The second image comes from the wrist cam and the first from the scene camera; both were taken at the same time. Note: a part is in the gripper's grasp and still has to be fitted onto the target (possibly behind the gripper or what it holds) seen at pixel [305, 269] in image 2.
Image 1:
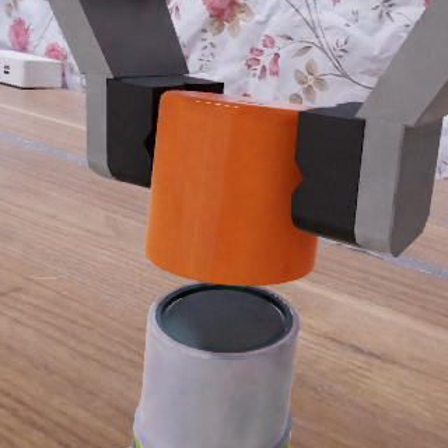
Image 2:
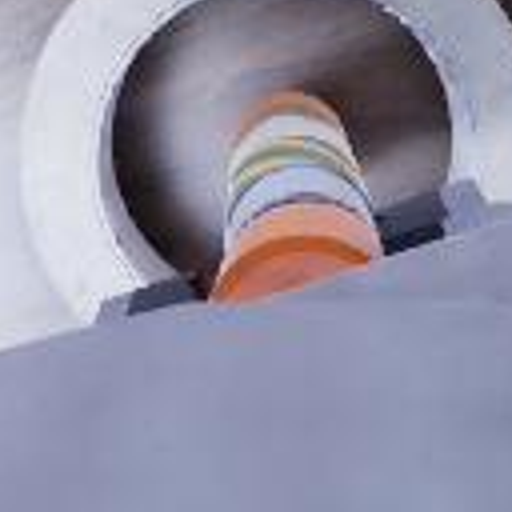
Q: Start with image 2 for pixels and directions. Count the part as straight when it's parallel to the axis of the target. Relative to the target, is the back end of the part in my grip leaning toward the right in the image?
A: No
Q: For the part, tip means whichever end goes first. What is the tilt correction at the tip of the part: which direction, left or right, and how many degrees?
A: Left, 3°
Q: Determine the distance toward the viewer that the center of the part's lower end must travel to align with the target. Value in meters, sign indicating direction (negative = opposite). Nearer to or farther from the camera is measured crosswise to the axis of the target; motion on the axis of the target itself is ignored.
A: +0.0001
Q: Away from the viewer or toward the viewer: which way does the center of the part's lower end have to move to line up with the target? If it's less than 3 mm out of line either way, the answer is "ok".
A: ok
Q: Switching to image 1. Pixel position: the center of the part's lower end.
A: x=231, y=253
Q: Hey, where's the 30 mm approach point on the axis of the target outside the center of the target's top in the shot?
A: x=244, y=132
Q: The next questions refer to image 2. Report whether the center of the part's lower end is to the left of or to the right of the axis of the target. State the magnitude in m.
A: 0.0000 m
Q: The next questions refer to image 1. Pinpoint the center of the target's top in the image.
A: x=226, y=313
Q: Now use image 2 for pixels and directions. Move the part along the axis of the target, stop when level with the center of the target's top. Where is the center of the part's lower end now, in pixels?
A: x=306, y=269
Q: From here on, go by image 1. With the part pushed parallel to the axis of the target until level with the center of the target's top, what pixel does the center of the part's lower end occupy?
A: x=225, y=313
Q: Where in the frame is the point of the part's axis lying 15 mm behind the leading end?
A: x=242, y=160
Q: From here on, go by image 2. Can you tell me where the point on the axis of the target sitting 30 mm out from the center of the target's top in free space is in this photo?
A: x=314, y=334
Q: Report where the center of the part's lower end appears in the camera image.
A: x=308, y=290
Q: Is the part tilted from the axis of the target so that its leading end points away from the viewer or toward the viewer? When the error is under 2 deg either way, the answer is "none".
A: away
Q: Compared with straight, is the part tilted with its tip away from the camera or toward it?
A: It's tilted with its tip away from the camera.
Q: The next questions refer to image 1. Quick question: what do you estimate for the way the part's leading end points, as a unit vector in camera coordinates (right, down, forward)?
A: [-0.13, 0.98, 0.12]
